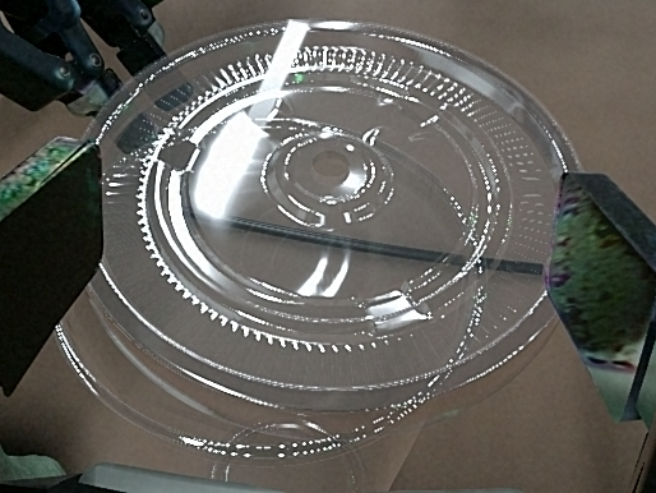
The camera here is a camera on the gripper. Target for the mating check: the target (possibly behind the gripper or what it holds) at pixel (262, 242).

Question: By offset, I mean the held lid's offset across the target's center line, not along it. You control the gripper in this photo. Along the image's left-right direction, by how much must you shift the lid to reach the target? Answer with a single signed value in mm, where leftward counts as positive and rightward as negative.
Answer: +14.0 mm
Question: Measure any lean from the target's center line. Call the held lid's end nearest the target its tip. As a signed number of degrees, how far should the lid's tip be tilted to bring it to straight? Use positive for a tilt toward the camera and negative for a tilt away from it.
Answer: +4°
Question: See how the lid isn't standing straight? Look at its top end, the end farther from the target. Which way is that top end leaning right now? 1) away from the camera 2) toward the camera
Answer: 2
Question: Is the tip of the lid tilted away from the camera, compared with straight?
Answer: Yes
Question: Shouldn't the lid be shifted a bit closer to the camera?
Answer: No
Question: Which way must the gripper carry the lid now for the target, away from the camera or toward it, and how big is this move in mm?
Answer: Away from the camera, 2.8 mm.
